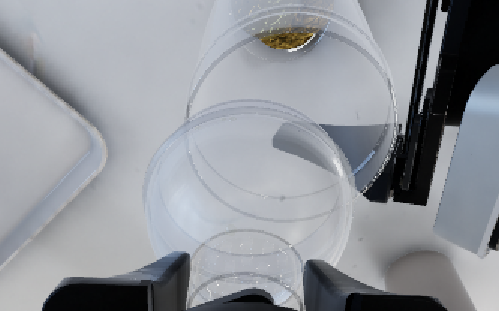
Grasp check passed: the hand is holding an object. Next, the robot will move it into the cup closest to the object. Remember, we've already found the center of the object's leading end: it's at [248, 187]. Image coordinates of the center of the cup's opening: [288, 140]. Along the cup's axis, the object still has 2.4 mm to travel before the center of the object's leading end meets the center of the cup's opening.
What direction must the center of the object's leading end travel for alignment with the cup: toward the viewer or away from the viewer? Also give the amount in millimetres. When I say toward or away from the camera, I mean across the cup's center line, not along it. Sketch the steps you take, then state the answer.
Leading end at [248, 187], cup at [288, 140]
Gap along the axis ≈ 2.4 mm
Pushed straight in, it lands at [248, 184]
Its miss has a component of 42.5 px away from the viewer
Scale that way ≈ 2.08 px/mm
Offset = 42.5 / 2.08 = 20.4 mm
Final answer: 20.4 mm toward
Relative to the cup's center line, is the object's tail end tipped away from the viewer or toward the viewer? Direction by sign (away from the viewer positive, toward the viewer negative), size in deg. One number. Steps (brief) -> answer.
If it were straight, the object would be seen about 35° from end-on
It's seen about 34° from end-on
Its tail end leans 35 - 34 = 1° toward the viewer, so its leading end points away from the viewer
Final answer: -1
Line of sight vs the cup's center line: 30°
